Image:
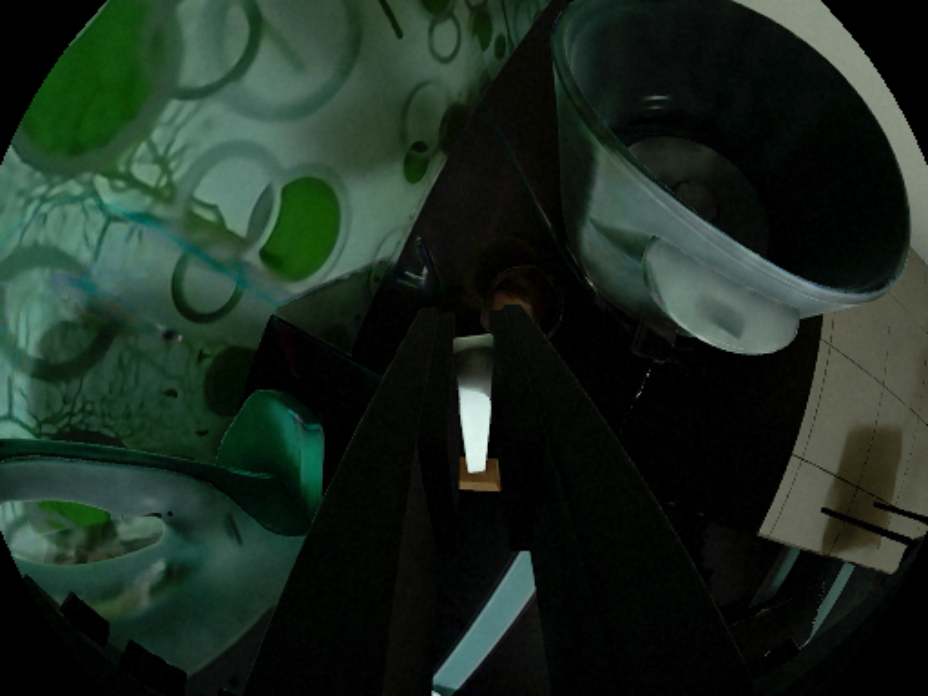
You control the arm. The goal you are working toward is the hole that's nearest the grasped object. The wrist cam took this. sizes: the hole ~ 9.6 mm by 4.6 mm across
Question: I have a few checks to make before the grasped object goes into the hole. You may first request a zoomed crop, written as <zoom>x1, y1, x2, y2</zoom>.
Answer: <zoom>360, 340, 550, 530</zoom>
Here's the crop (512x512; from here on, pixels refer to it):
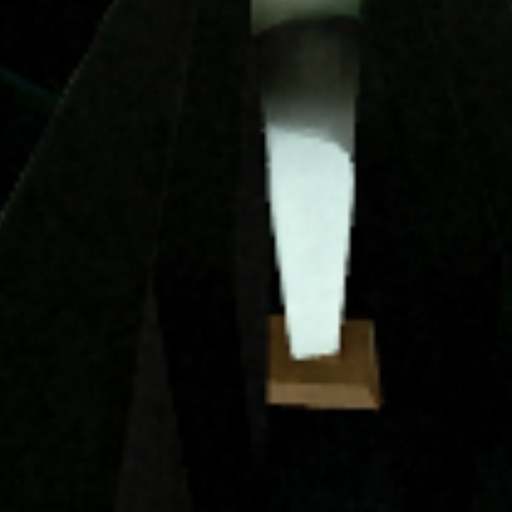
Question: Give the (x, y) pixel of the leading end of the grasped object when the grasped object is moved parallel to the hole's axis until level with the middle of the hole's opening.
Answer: [316, 349]
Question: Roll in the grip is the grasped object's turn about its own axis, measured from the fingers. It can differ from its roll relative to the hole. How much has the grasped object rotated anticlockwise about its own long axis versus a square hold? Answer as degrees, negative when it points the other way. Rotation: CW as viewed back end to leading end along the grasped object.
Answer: 6
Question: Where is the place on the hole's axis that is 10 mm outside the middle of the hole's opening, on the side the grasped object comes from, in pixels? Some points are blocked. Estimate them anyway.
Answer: [310, 336]
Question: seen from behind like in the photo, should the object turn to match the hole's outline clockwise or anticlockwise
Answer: clockwise
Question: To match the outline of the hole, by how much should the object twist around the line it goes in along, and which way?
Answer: Clockwise, 13°.
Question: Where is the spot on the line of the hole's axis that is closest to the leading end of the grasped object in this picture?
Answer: [316, 344]
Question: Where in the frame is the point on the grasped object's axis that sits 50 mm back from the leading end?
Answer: [312, 265]
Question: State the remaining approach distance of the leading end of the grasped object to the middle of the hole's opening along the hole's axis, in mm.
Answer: Unclear when looking along the axis: roughly 0 to 14 mm. A side view would settle it.
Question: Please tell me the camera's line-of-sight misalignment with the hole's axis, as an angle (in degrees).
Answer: 13°
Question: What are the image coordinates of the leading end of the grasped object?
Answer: [314, 347]
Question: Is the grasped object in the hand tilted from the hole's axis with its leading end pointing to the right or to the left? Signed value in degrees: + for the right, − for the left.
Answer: -7
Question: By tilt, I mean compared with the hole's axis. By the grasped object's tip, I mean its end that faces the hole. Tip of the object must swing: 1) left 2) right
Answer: 2
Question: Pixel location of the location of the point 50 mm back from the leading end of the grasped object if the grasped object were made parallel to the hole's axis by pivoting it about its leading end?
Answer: [261, 268]
